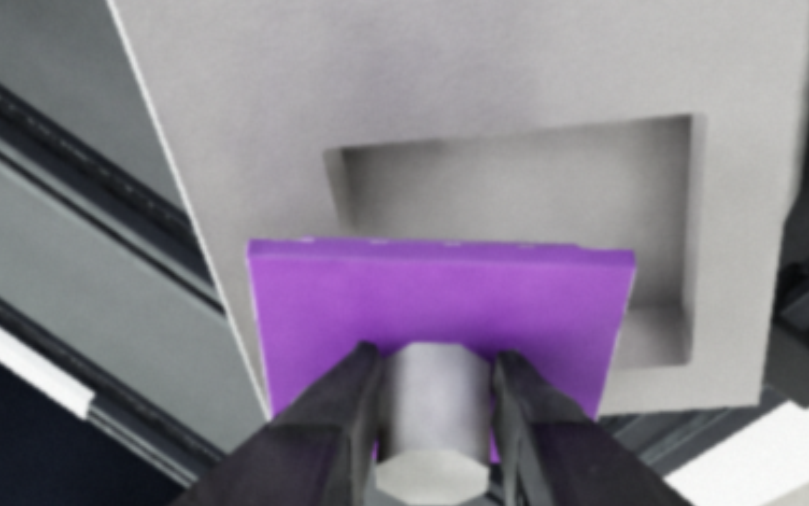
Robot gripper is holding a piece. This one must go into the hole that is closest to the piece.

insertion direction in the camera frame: [0.03, -0.78, 0.63]

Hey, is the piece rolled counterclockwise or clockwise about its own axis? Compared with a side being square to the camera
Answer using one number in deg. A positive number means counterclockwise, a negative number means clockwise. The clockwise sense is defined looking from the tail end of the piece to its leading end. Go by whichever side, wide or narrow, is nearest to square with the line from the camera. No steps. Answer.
-1

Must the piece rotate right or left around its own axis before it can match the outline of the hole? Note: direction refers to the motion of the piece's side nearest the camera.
left

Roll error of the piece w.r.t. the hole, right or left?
right
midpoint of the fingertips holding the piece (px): (434, 389)
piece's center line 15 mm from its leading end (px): (434, 402)

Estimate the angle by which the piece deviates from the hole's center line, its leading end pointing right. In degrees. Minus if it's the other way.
1
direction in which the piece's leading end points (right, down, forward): [0.03, -0.83, 0.55]
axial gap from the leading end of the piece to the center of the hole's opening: 16.2 mm
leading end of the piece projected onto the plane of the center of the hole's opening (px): (437, 247)

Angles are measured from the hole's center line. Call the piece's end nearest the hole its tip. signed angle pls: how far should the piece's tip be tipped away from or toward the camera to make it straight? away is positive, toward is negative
+5°

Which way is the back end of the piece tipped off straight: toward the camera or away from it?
The back end is tipped away from the camera.
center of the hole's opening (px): (523, 266)
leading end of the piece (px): (436, 321)

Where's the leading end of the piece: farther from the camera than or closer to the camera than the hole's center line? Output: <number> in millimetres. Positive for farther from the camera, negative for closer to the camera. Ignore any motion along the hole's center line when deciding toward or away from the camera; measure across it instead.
-5.0

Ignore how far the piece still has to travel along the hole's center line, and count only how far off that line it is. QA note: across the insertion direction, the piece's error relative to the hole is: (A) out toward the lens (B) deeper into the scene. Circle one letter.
A
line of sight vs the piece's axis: 53°
